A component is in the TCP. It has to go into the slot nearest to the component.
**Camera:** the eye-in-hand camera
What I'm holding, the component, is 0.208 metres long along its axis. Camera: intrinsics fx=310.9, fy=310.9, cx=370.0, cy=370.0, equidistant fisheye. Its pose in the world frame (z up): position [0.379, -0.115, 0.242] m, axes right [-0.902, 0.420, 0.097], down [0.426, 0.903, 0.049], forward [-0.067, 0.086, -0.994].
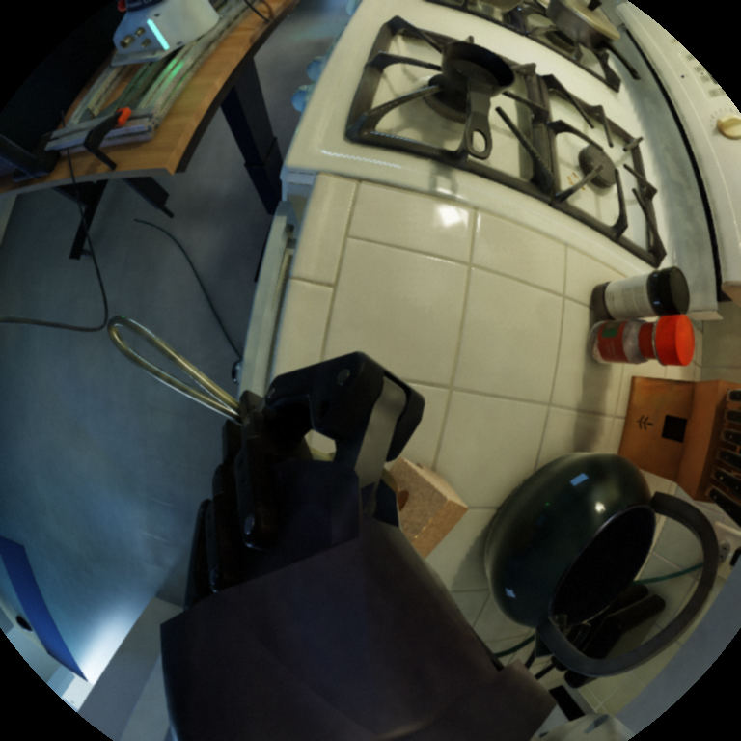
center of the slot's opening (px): (391, 508)
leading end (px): (395, 497)
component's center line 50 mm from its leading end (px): (333, 467)
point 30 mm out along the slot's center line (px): (365, 499)
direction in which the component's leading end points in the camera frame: [0.78, 0.54, 0.32]
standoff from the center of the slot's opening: 5.5 mm
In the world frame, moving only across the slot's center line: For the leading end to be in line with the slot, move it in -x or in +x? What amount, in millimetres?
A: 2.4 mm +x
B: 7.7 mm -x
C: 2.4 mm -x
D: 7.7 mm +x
D
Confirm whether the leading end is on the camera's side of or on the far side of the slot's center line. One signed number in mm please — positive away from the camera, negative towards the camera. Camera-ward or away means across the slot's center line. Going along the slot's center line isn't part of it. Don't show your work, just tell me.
-3.5
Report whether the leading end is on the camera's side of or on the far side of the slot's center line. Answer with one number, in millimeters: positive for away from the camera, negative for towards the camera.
-3.5
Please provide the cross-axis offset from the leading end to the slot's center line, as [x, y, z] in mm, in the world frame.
[7.7, 3.7, 0.1]
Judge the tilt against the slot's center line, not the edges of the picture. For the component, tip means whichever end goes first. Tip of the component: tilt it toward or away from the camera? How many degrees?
Away, 20°
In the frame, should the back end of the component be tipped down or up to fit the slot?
down
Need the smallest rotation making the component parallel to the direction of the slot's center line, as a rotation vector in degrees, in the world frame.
[-16, -11, -5]
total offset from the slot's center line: 8.5 mm
